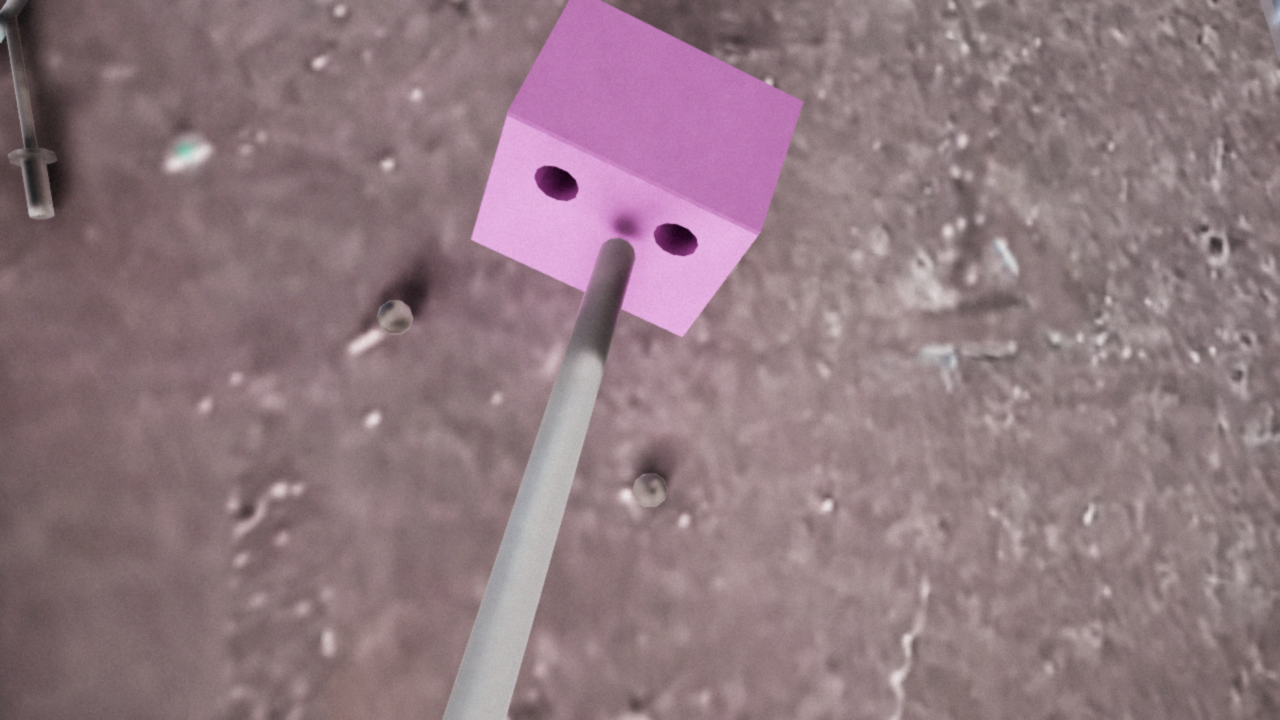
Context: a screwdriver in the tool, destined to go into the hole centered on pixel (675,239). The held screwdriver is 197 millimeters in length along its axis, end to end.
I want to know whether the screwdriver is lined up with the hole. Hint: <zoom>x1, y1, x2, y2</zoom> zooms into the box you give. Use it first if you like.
<zoom>460, 150, 760, 450</zoom>
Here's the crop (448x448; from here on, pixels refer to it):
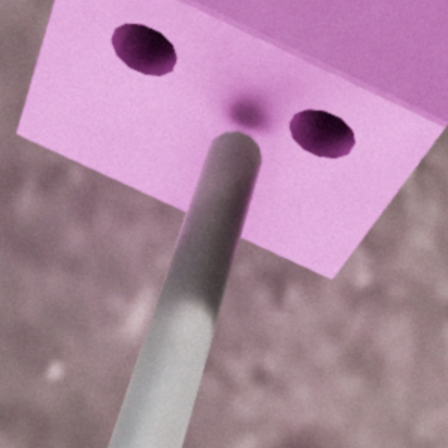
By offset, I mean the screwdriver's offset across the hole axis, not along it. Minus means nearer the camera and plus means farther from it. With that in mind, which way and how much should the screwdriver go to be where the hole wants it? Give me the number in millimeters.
-2.2 mm
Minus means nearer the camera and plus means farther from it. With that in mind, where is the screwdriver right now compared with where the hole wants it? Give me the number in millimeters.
+2.2 mm
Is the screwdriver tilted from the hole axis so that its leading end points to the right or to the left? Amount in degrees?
Left, 4°
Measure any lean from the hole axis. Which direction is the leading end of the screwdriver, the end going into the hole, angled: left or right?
left
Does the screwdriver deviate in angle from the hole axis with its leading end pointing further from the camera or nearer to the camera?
Further
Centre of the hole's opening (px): (322, 134)
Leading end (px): (237, 145)
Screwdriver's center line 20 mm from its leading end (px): (192, 295)
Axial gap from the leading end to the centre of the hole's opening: 3.3 mm
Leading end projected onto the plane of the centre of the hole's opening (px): (248, 119)
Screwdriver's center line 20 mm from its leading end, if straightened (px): (166, 313)
